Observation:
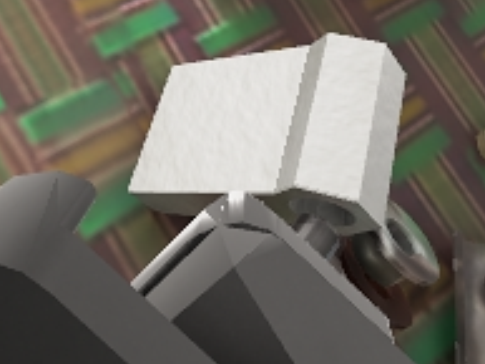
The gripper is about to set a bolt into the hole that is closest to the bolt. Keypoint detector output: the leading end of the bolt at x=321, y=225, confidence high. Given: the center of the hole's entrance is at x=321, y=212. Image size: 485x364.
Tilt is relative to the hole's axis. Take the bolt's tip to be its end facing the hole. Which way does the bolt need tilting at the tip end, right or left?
Left

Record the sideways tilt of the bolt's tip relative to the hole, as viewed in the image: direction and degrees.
Right, 21°
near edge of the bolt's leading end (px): x=323, y=216
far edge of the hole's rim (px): x=319, y=223
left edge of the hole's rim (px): x=287, y=204
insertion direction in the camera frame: [0.28, -0.81, 0.52]
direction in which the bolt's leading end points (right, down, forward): [0.61, -0.66, 0.43]
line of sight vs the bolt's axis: 71°
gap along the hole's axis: 2.2 mm
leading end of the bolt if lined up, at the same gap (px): x=319, y=222
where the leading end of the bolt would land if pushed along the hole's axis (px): x=323, y=215
